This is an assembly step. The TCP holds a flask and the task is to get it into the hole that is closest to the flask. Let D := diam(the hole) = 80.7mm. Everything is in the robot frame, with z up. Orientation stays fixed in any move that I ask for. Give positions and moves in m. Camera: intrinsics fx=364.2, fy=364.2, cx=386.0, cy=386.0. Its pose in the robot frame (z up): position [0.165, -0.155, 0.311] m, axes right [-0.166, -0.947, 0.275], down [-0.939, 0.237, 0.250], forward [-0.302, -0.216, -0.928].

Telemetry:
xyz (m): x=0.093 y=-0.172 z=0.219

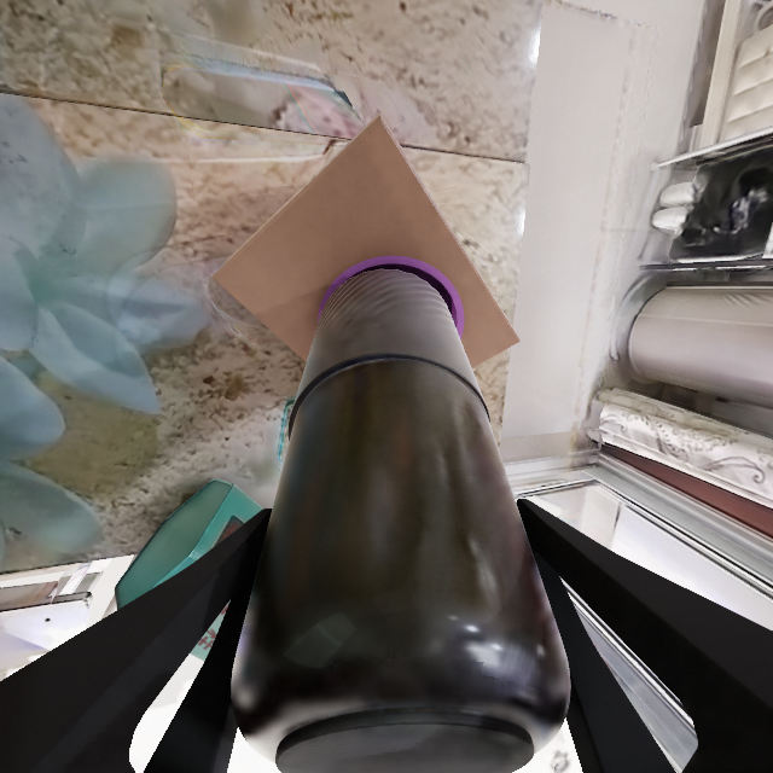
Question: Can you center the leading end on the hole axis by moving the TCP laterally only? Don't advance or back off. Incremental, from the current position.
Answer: x=0.000 y=-0.003 z=0.001
